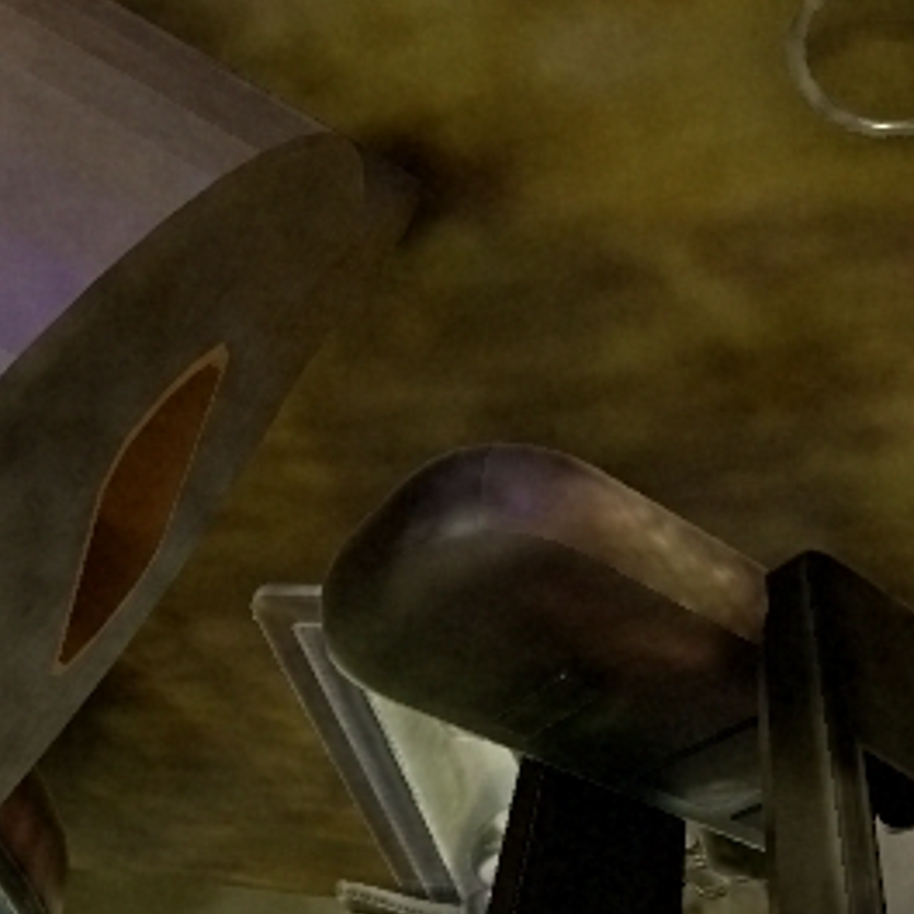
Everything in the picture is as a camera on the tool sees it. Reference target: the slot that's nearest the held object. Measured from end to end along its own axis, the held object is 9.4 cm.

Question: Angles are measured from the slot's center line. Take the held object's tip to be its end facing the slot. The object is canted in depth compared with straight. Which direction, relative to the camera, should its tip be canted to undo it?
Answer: Away from the camera
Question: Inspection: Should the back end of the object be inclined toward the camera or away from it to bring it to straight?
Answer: The back end should be inclined 13.7° toward the camera.
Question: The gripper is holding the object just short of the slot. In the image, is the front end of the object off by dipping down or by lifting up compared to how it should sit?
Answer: down
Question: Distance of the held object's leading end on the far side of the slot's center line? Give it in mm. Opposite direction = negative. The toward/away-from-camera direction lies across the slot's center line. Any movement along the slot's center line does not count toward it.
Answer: -8.6
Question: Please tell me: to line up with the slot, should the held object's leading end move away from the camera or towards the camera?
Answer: away
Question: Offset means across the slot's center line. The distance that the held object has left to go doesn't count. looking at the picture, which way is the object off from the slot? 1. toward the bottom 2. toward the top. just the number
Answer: 2
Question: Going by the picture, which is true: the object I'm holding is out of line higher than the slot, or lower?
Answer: higher
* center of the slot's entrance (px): (137, 520)
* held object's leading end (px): (362, 532)
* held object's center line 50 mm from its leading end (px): (743, 715)
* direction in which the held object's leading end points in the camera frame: [-0.78, -0.52, -0.35]
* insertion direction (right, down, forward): [-0.86, -0.50, -0.13]
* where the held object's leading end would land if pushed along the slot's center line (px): (172, 434)
